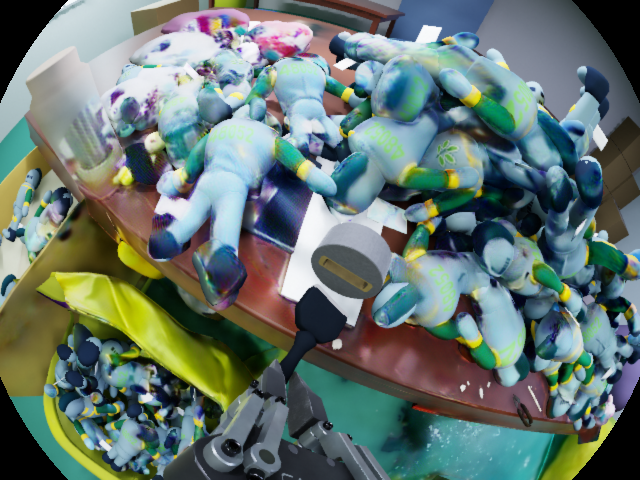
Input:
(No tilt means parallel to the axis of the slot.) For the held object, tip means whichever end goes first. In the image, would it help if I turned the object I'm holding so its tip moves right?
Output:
No
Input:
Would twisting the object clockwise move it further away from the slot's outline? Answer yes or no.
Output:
Yes
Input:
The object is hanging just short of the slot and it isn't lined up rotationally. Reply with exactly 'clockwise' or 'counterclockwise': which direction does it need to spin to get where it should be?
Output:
counterclockwise
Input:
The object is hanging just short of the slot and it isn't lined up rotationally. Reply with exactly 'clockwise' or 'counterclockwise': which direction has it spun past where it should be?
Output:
clockwise
